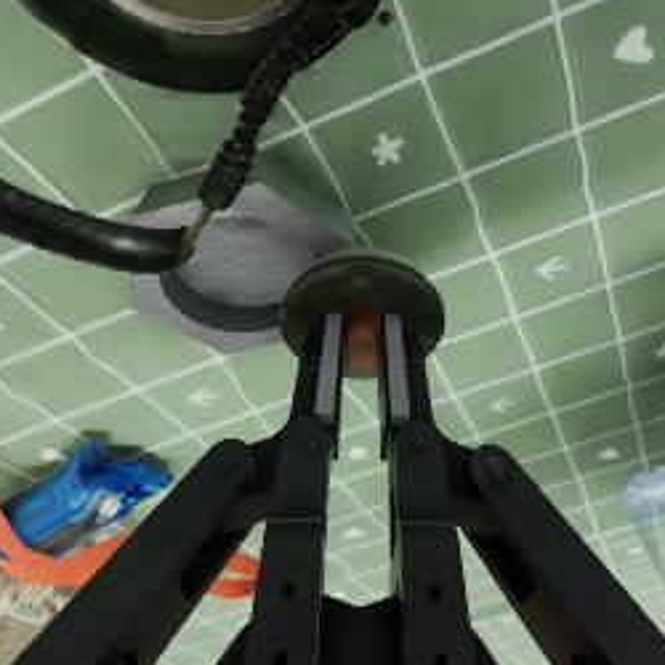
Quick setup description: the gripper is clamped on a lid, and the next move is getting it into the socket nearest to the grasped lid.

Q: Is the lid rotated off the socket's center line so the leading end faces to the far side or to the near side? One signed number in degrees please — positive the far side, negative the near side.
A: 1

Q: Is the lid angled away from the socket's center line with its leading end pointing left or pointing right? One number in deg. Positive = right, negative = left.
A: 5

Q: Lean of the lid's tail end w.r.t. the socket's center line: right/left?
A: left

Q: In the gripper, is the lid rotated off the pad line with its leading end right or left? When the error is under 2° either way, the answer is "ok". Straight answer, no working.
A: ok

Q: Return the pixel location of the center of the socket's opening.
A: (240, 279)

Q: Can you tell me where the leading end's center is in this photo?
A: (362, 296)

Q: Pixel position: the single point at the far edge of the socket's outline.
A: (242, 332)

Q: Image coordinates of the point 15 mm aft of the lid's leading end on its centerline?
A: (362, 328)

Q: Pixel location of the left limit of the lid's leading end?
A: (298, 291)

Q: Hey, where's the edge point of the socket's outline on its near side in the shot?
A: (238, 216)

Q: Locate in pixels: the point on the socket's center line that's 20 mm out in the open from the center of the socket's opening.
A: (231, 320)

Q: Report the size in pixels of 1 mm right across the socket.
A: 2.7

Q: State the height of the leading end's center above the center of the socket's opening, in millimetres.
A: 10.4

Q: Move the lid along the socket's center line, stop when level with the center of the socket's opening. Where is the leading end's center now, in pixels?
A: (360, 277)
